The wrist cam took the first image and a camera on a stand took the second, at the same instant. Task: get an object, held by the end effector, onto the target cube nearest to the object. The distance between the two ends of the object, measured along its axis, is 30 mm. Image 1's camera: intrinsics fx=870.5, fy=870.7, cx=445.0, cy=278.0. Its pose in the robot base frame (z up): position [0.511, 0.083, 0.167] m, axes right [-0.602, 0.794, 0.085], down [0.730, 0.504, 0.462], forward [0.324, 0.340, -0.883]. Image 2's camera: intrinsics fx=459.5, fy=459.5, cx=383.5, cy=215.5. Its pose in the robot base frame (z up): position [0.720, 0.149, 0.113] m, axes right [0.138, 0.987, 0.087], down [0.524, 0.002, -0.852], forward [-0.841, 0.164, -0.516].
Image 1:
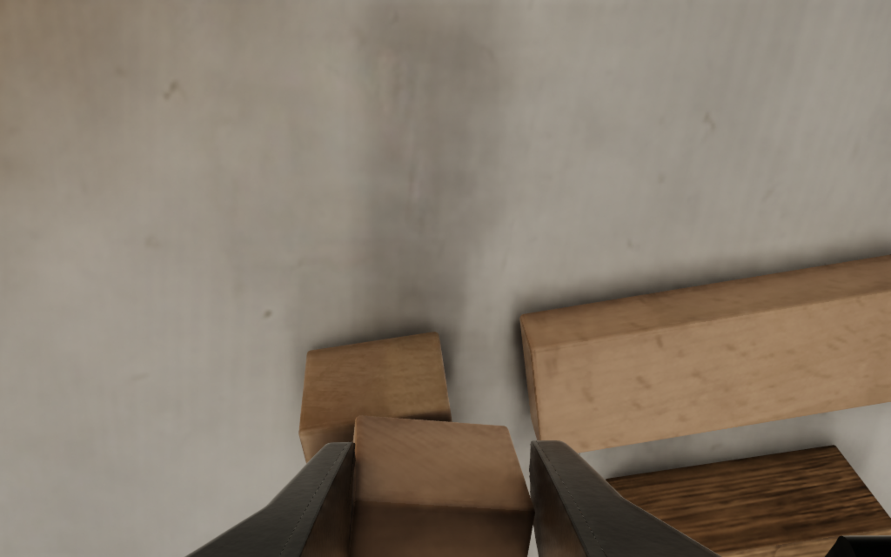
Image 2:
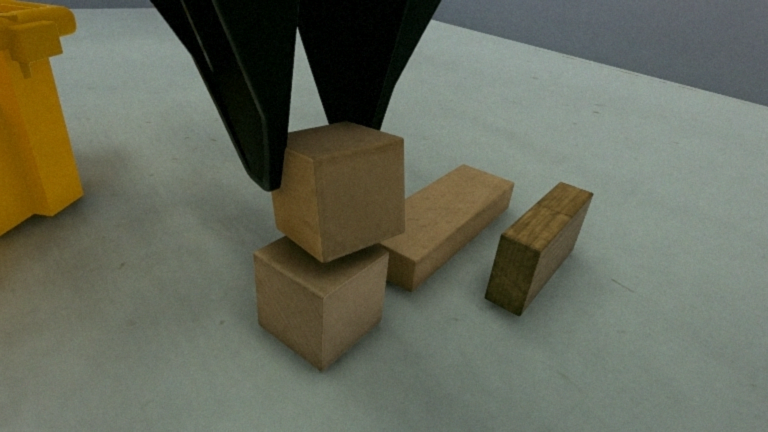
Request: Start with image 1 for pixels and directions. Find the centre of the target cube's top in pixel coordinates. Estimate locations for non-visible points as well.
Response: [385, 479]
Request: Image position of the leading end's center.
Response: [424, 486]
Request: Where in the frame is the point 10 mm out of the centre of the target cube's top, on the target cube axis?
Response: [387, 514]
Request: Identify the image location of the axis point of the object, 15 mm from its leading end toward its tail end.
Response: [429, 530]
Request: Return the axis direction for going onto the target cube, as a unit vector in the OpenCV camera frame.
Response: [-0.08, -0.46, 0.88]
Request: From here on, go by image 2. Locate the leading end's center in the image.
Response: [339, 231]
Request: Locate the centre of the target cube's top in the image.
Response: [322, 251]
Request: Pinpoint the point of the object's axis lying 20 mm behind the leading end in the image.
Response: [334, 170]
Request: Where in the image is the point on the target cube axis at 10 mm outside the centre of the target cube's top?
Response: [323, 223]
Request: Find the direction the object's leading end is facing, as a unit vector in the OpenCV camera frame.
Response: [0.03, 0.91, 0.41]
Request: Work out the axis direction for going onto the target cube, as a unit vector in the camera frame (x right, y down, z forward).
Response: [-0.09, 0.85, 0.52]
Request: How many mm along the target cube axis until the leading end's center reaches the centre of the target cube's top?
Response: 3.8 mm
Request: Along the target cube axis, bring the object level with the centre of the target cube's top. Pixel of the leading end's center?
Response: [339, 241]
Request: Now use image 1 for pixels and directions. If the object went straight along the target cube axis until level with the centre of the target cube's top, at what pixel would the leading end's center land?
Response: [422, 473]
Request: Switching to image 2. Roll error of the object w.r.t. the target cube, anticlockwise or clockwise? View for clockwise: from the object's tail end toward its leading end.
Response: clockwise
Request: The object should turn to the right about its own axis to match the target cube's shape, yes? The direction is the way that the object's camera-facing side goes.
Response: yes
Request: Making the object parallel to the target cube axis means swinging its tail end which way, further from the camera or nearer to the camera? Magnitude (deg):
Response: nearer, 7 degrees
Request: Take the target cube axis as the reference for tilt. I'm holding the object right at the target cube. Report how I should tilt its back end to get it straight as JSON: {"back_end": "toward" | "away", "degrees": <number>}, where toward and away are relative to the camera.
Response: {"back_end": "toward", "degrees": 7}
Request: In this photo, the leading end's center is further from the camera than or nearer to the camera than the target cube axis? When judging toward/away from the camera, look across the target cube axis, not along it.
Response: further
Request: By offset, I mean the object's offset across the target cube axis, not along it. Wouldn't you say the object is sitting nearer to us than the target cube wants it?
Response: No
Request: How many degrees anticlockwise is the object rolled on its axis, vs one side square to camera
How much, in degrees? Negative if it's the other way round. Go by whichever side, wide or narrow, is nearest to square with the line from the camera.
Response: 30
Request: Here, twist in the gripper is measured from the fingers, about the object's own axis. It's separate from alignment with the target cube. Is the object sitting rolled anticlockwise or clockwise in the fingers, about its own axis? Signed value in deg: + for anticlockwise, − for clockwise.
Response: -8
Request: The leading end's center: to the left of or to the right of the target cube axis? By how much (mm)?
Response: right, 5.0 mm
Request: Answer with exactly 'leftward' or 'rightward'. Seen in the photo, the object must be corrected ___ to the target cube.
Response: leftward
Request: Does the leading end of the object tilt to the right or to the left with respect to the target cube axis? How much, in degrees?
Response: right, 6 degrees
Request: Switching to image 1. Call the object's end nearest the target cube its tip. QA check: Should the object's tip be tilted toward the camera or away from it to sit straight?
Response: The tip should be tilted 10° toward the camera.
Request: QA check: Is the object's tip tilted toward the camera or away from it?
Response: The tip is tilted 10° away from the camera.
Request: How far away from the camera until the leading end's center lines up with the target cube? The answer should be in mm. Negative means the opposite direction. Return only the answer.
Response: 0.8
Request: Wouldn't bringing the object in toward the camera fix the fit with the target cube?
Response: No
